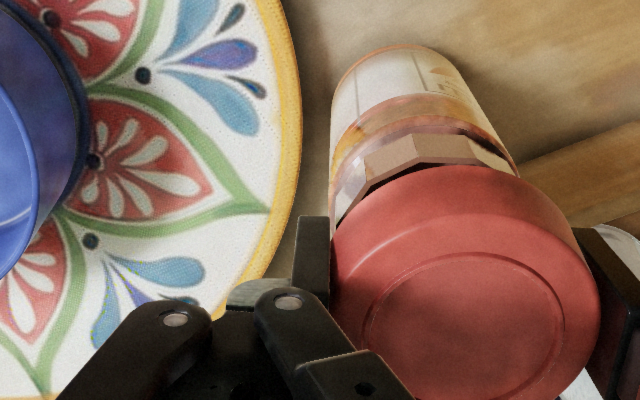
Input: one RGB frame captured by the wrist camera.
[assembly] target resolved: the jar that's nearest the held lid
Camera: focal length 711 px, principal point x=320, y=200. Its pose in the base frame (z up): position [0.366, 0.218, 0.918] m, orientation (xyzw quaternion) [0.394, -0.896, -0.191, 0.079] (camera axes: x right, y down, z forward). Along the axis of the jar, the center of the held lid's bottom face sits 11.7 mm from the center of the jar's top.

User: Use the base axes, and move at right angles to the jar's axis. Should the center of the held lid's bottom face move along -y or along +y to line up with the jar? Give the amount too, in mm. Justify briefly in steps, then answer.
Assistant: Move right ≈ -0.7 mm, along [-0.41, -0.91, 0.00]
Move farther from the camera ≈ -0.6 mm, along [-0.91, 0.41, 0.00]
y: -0.7 × -0.91 + -0.6 × 0.41 = 0.4 mm
Answer: 0.4 mm +y
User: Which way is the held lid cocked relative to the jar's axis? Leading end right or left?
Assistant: right
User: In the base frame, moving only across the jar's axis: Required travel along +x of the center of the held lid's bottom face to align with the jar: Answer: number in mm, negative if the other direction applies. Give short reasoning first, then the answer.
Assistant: Move right ≈ -0.7 mm, along [-0.41, -0.91, 0.00]
Move farther from the camera ≈ -0.6 mm, along [-0.91, 0.41, 0.00]
x: -0.7 × -0.41 + -0.6 × -0.91 = 0.8 mm
Answer: 0.8
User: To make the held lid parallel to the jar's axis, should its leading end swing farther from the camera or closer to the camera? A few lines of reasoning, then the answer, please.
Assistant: If it were straight, the held lid would be seen about 32° from end-on
It's seen about 36° from end-on
Its rear end leans 36 - 32 = 4° farther from the camera, so its leading end points closer to the camera
Answer: farther
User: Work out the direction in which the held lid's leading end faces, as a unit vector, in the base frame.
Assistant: [0.06, -0.06, -1.00]
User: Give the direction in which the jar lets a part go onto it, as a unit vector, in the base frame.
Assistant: [0.00, 0.00, -1.00]
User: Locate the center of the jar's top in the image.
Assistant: x=437, y=253
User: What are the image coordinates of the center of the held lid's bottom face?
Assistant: x=448, y=279
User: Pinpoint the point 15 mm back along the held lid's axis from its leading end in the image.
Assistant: x=459, y=321
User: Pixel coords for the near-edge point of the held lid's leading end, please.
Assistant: x=415, y=170
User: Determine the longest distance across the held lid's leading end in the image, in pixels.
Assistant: 257
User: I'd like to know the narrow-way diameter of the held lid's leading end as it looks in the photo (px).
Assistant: 208
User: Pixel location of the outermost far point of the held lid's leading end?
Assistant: x=476, y=371
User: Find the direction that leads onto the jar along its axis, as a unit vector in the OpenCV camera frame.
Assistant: [0.01, -0.40, 0.91]
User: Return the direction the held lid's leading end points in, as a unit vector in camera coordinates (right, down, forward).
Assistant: [0.01, -0.48, 0.88]
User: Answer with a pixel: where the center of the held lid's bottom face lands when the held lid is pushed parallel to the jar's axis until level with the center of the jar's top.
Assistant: x=440, y=254
